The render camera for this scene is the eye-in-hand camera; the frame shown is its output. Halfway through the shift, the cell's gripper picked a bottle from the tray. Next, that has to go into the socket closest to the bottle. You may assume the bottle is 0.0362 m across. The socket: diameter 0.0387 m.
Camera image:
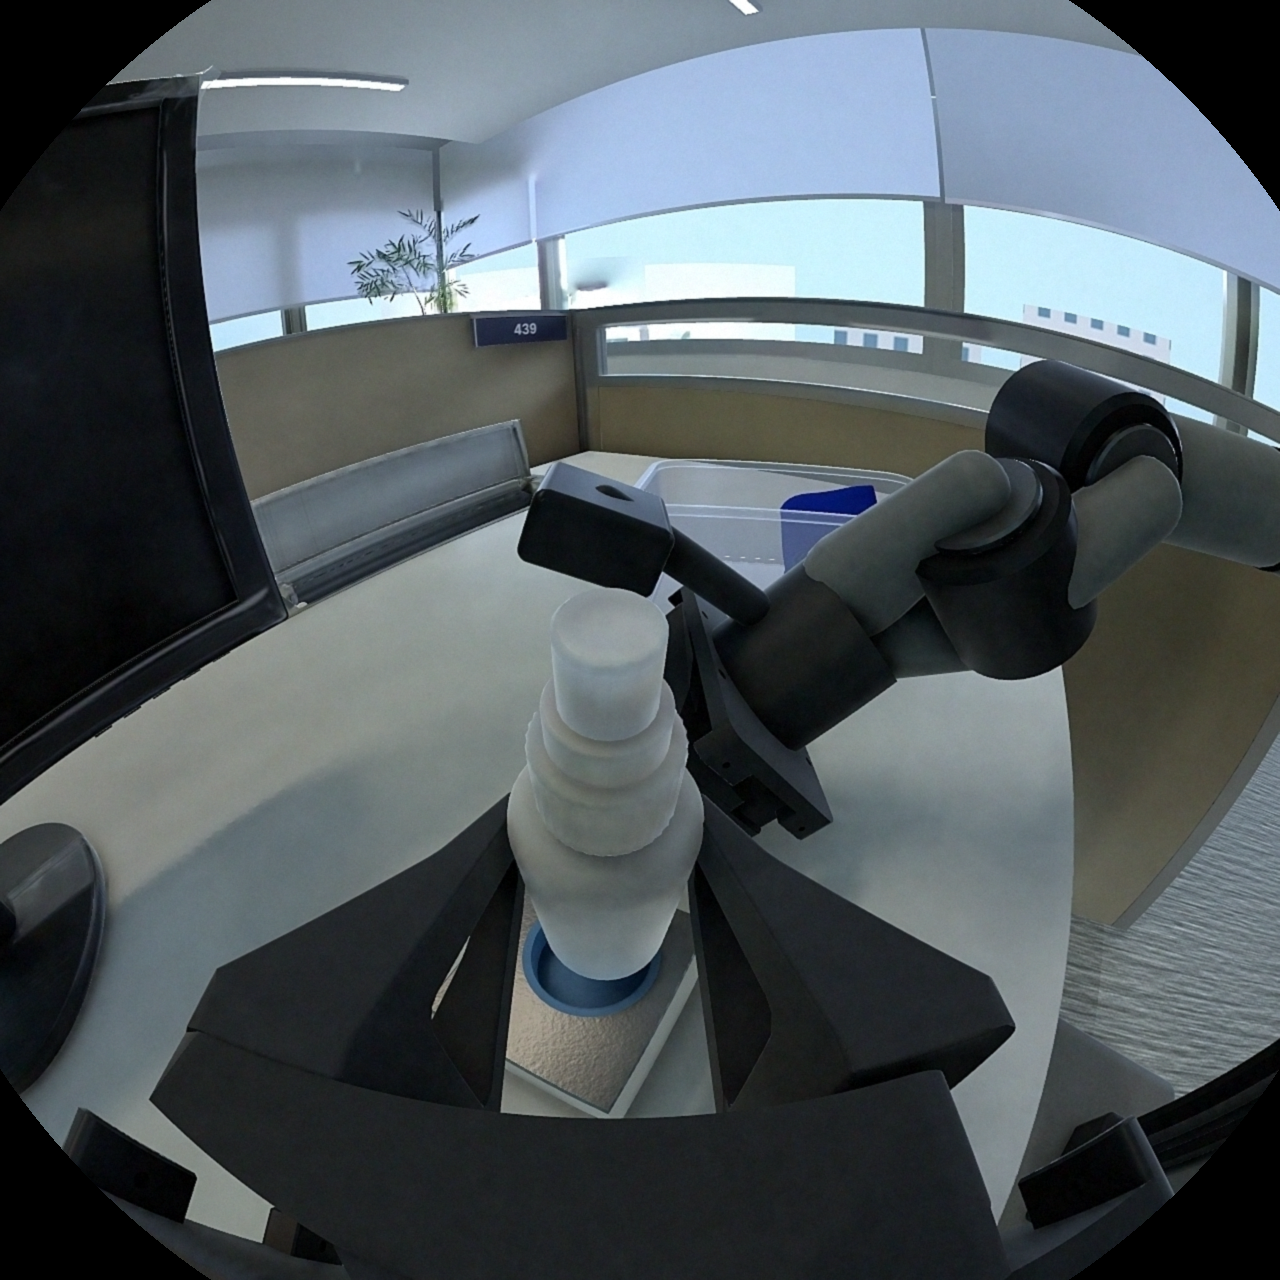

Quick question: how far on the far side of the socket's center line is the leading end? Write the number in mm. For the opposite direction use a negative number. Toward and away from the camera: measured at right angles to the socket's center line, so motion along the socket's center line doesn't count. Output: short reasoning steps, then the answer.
Leading end at (604, 925), socket at (590, 953)
Gap along the axis ≈ 12.7 mm
Pushed straight in, it lands at (608, 942)
Its miss has a component of 7.7 px farther from the camera
Scale that way ≈ 2.68 px/mm
Offset = 7.7 / 2.68 = 2.9 mm
Final answer: 2.9

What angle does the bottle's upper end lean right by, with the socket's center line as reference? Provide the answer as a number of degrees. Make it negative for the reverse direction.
2

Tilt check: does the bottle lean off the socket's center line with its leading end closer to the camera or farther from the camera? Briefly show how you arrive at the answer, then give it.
If it were straight, the bottle would be seen about 29° from end-on
It's seen about 15° from end-on
Its upper end leans 29 - 15 = 14° closer to the camera, so its leading end points farther from the camera
Final answer: farther

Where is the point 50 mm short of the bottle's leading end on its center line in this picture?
(605, 866)

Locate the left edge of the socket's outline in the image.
(530, 963)

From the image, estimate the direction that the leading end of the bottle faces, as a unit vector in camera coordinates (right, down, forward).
[-0.06, 0.72, 0.69]

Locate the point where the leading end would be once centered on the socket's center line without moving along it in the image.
(586, 936)
